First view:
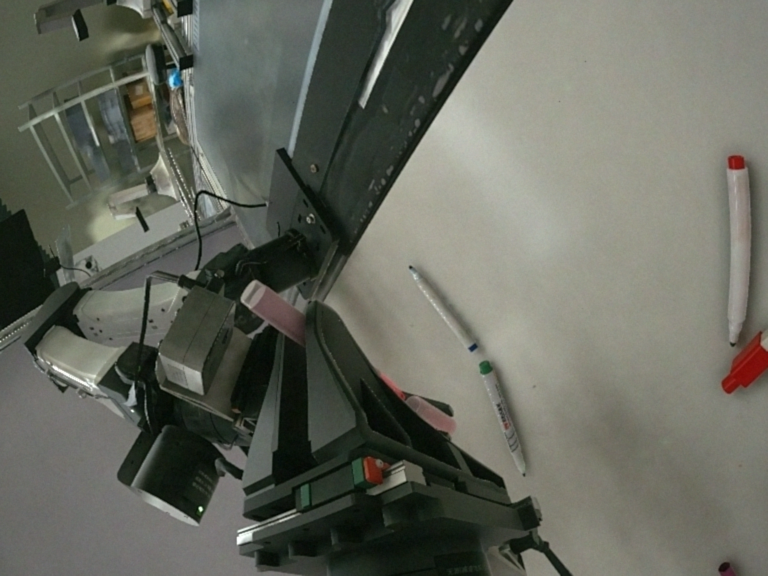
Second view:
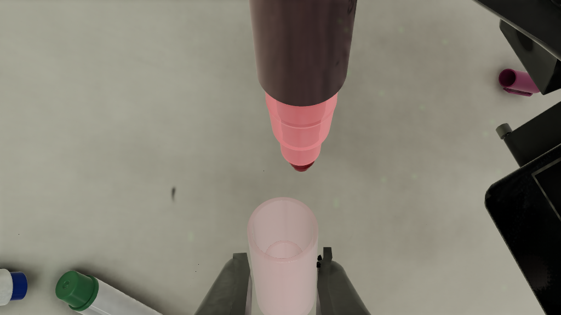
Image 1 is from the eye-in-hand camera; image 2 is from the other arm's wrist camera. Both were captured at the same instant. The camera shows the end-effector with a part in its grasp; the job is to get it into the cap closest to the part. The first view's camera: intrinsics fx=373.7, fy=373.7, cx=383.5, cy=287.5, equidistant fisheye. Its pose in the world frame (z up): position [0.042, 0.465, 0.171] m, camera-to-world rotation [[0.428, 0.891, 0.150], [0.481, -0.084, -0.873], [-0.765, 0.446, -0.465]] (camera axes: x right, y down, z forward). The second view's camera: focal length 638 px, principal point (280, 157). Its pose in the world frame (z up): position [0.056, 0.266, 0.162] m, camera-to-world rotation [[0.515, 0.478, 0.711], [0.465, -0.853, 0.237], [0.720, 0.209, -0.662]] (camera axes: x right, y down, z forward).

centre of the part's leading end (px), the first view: (403, 399)
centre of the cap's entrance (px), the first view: (412, 405)
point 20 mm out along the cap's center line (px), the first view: (390, 391)
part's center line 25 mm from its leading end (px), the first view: (374, 379)
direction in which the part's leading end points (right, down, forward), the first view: [0.64, 0.58, 0.51]
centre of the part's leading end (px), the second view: (302, 167)
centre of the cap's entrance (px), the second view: (282, 228)
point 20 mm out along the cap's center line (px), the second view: (280, 177)
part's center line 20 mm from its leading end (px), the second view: (303, 97)
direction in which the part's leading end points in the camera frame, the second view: [0.02, 0.47, 0.88]
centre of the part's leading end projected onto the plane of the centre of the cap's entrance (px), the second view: (301, 203)
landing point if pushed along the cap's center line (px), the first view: (418, 408)
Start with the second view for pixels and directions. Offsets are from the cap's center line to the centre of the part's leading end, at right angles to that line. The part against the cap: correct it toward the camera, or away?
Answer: toward the camera
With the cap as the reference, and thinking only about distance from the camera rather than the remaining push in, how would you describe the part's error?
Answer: Further from the camera than the target
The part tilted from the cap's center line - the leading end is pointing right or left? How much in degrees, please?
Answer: 0.1° left
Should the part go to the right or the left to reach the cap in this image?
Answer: The left
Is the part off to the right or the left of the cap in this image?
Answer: The right
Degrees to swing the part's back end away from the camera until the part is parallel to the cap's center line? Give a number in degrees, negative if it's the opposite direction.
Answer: 0.4
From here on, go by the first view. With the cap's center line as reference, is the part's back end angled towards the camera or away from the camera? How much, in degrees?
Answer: 0.3° away
